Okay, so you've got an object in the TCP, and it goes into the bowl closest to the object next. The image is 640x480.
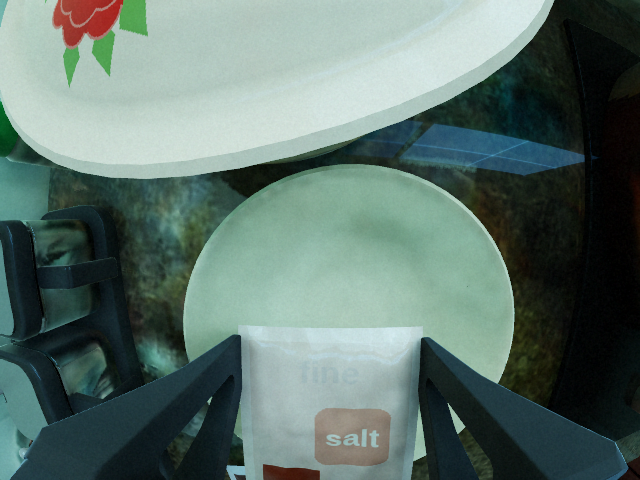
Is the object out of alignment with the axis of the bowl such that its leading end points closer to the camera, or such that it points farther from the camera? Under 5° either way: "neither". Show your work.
Leading end at (328, 422)
10 mm back along its center line: (328, 434)
If it were straight, that would be at (328, 438)
The difference has a component of 4.3 px closer to the camera
At about 2.19 px/mm, that's 4.3 / 2.19 = 2.0 mm
Its rear end leans asin(2.0 / 10) = 12° that way, so its leading end points farther from the camera
Final answer: Farther
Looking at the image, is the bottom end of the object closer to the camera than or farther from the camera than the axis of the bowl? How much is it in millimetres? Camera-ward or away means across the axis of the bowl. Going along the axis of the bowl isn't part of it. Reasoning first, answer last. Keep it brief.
Leading end at (328, 422), bowl at (352, 350)
Gap along the axis ≈ 33.8 mm
Pushed straight in, it lands at (330, 378)
Its miss has a component of 27.8 px farther from the camera
Scale that way ≈ 1.95 px/mm
Offset = 27.8 / 1.95 = 14.3 mm
Final answer: Farther, 14.3 mm
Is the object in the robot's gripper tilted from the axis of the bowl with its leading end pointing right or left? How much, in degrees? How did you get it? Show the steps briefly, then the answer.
Leading end at (328, 422)
10 mm back along its center line: (328, 434)
If it were straight, that would be at (328, 438)
The difference has a component of 0.3 px right
At about 3.02 px/mm, that's 0.3 / 3.02 = 0.1 mm
Its rear end leans asin(0.1 / 10) = 1° that way, so its leading end points left
Final answer: Left, 1°
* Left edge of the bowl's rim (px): (189, 348)
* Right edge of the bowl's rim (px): (509, 333)
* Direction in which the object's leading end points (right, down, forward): [0.05, 0.13, 0.99]
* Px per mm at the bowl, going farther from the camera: 2.0
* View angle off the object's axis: 25°
